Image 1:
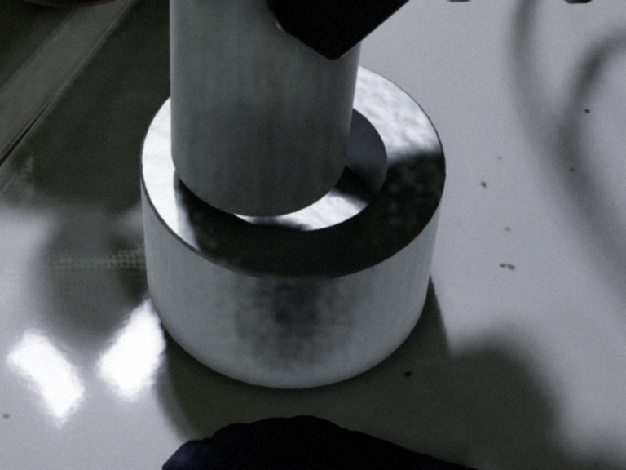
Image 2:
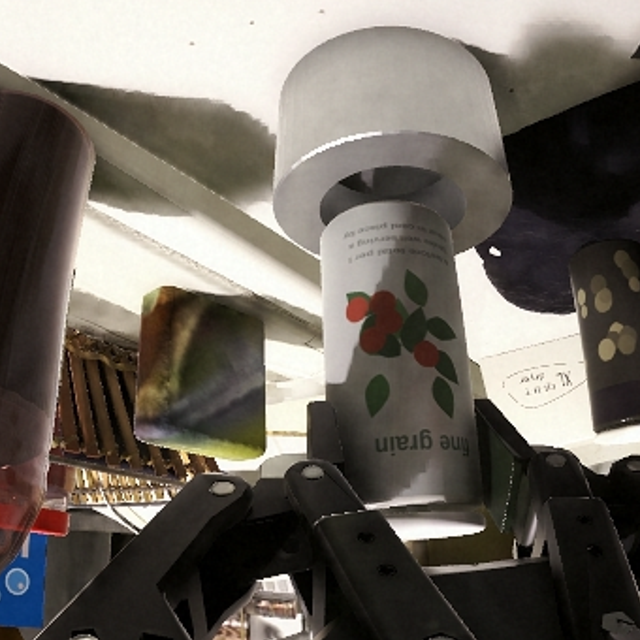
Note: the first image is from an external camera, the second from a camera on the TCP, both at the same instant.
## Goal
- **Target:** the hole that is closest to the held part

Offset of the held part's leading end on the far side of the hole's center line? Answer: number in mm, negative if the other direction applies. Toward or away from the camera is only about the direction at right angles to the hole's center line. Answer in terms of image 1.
-2.6
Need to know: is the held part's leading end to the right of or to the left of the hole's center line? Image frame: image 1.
left
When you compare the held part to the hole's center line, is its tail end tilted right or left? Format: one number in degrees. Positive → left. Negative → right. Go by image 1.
-1
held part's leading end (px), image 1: x=259, y=155
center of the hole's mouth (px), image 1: x=293, y=157
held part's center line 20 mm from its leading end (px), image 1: x=262, y=97
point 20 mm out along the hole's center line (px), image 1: x=295, y=100
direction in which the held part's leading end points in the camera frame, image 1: [-0.06, 0.62, 0.78]
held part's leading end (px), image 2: x=385, y=234
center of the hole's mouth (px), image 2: x=393, y=211
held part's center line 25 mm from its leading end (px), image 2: x=390, y=306
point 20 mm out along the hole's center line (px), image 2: x=396, y=268
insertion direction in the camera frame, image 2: [0.01, -0.92, 0.40]
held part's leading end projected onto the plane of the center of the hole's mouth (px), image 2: x=385, y=225
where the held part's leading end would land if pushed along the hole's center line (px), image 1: x=258, y=164
